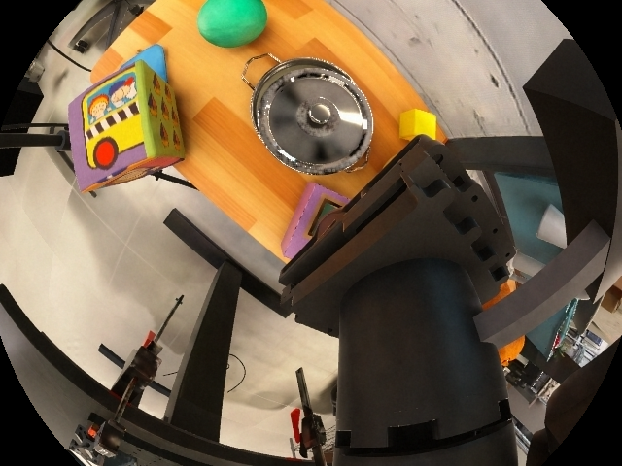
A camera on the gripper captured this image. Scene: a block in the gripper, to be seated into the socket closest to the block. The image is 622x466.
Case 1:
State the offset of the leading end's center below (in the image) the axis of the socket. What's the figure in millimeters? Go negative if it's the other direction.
-0.3
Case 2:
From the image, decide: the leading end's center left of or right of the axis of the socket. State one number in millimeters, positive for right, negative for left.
-0.1
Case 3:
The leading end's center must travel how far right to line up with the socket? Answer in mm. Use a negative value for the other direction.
0.1
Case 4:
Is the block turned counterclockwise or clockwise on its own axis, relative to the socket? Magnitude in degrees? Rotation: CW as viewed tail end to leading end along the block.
0°
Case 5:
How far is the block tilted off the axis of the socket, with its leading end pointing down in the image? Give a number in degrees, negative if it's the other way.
-1
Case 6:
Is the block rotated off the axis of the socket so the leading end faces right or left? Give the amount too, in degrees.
0°
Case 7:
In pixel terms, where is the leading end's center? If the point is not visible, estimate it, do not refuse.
[333, 223]
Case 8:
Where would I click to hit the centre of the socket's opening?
[333, 223]
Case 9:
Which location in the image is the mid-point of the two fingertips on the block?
[338, 224]
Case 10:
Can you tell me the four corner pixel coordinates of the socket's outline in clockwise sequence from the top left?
[324, 197], [358, 213], [341, 248], [307, 234]
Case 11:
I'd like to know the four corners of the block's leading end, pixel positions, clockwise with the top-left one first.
[326, 202], [354, 215], [340, 244], [311, 232]
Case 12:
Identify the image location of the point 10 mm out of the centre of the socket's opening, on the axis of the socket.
[336, 226]
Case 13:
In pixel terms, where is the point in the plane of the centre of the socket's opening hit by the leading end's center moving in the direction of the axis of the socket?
[333, 223]
